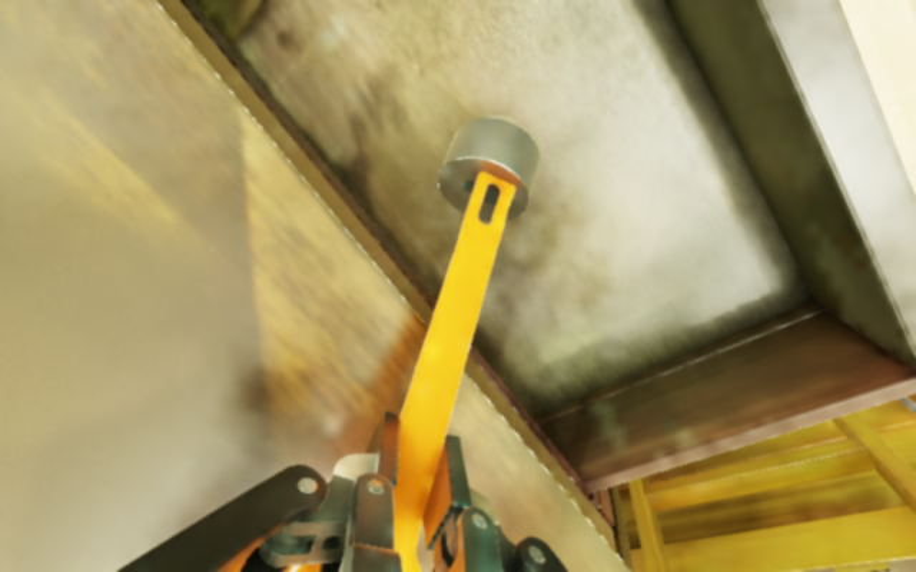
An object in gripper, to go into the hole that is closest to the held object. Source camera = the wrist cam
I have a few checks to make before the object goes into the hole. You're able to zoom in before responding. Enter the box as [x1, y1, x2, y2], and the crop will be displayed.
[390, 70, 610, 290]
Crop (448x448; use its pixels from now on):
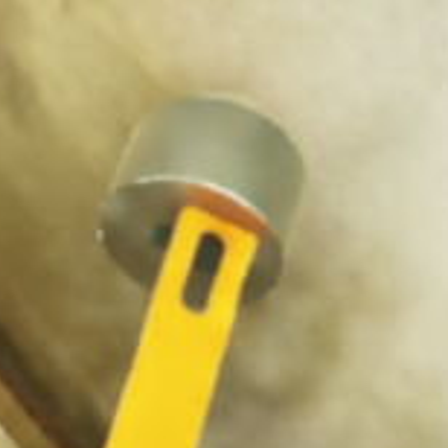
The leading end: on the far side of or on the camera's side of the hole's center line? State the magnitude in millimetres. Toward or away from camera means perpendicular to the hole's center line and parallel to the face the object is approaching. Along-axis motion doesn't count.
16.6 mm to the camera's side
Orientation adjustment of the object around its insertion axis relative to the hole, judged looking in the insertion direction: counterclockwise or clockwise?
clockwise
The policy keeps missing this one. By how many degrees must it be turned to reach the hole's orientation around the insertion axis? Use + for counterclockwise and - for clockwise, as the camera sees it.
-6°
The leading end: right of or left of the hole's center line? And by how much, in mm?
5.8 mm right
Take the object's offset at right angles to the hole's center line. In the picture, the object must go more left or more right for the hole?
More left
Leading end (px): x=219, y=223
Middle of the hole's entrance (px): x=189, y=250
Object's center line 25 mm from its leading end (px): x=197, y=296
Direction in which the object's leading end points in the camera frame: [0.28, -0.87, 0.41]
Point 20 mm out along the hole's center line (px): x=170, y=305
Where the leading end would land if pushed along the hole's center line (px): x=220, y=220
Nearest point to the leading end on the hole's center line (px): x=188, y=253
